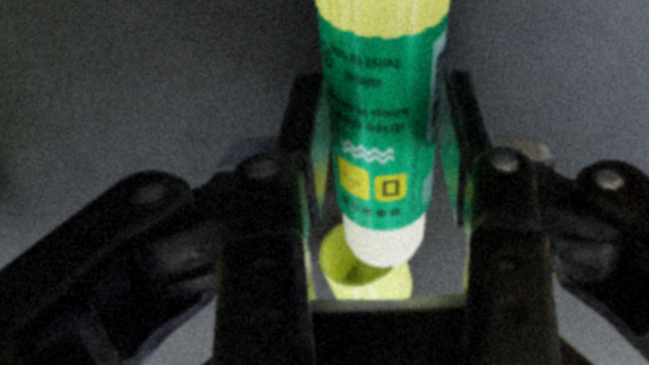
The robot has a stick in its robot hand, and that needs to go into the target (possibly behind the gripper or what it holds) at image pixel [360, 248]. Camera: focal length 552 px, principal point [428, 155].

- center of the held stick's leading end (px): [384, 237]
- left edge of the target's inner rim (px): [323, 262]
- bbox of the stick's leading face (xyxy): [348, 209, 419, 268]
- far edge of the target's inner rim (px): [351, 220]
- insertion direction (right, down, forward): [0.12, 0.68, 0.73]
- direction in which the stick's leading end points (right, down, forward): [-0.06, 0.68, 0.73]
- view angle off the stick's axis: 35 degrees
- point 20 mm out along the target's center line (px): [347, 216]
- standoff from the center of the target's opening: 8.6 mm
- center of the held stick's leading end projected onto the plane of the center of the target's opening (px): [388, 250]
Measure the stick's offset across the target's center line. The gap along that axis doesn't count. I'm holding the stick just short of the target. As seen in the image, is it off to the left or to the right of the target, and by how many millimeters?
To the right, 9.4 mm
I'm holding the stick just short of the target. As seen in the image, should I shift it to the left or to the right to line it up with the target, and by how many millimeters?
To the left, 9.4 mm
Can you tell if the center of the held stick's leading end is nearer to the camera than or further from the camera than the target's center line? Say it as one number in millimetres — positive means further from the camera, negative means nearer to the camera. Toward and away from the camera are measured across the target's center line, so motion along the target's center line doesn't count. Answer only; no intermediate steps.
-5.1
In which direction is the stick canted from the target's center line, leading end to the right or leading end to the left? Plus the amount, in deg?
left, 10 degrees
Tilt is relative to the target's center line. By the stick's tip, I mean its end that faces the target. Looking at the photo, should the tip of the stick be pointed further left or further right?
It should be pointed further right.
